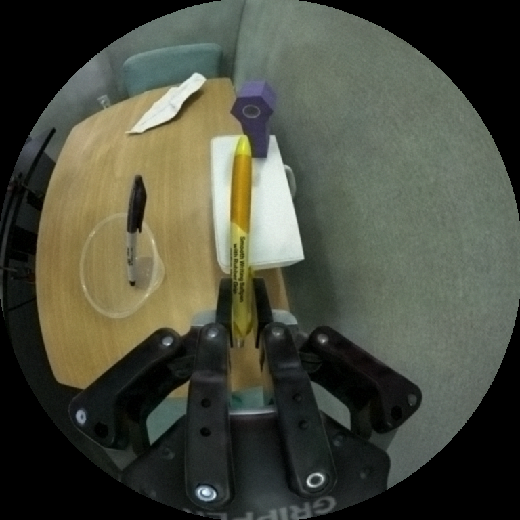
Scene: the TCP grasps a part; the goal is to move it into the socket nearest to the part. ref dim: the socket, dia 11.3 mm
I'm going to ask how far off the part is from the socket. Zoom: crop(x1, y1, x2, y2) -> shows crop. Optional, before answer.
crop(170, 60, 280, 170)
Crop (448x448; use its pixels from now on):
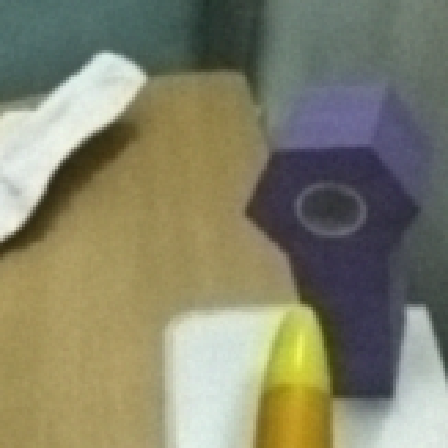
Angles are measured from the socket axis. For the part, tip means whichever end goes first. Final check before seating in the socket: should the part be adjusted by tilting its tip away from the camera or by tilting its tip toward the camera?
It should be adjusted by tilting its tip 17° away from the camera.
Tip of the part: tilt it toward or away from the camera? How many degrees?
Away, 17°
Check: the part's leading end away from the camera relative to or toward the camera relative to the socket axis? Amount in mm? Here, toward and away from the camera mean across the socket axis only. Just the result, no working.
Toward, 0.4 mm
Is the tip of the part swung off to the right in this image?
No.
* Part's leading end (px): (300, 310)
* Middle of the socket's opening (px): (330, 210)
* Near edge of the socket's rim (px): (337, 187)
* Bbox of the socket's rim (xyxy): [299, 185, 361, 233]
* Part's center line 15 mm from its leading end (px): (296, 392)
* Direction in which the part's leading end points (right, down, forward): [0.02, -0.99, -0.14]
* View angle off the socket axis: 34°
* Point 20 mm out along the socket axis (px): (312, 270)
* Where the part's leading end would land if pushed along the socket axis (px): (331, 208)
